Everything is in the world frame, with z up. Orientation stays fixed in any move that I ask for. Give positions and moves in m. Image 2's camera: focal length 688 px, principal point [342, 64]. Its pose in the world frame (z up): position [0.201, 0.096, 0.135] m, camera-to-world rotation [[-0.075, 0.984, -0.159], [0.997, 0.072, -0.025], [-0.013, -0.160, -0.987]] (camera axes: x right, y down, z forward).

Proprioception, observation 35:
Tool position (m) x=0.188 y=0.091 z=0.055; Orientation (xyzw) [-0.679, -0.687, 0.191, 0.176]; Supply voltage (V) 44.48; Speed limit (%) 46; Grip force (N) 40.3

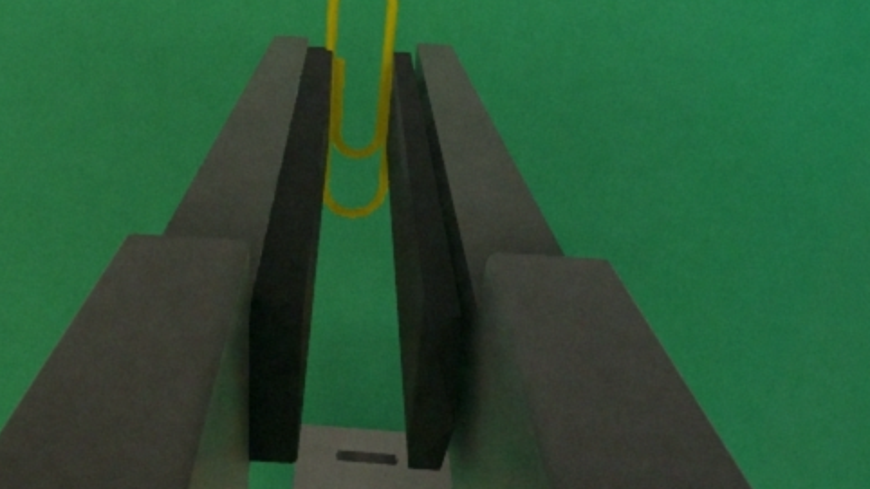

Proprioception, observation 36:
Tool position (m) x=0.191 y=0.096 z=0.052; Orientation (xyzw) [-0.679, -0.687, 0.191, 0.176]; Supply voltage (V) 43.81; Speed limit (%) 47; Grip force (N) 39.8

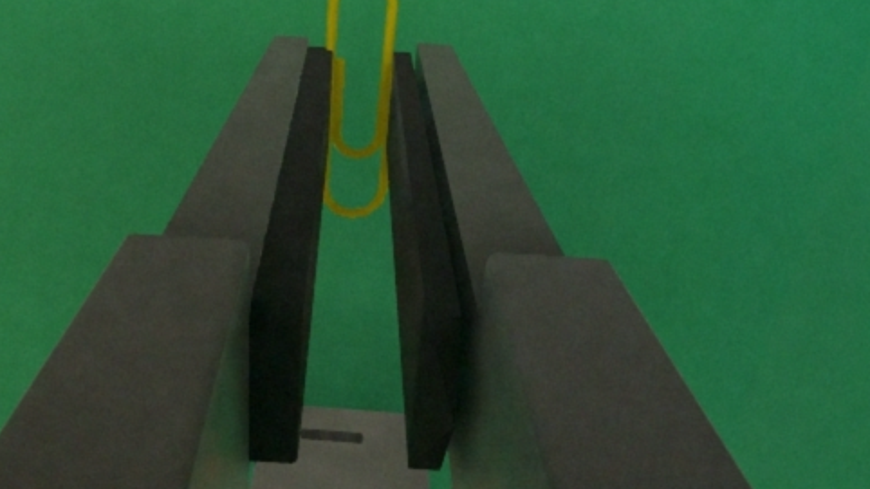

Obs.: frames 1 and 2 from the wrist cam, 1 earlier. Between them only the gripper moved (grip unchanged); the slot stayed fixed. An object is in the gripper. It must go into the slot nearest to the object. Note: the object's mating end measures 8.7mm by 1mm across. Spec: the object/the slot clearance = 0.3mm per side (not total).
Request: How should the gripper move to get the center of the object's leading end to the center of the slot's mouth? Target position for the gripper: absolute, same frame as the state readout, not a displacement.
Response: x=0.223 y=0.096 z=0.034
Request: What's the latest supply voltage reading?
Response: 43.81 V
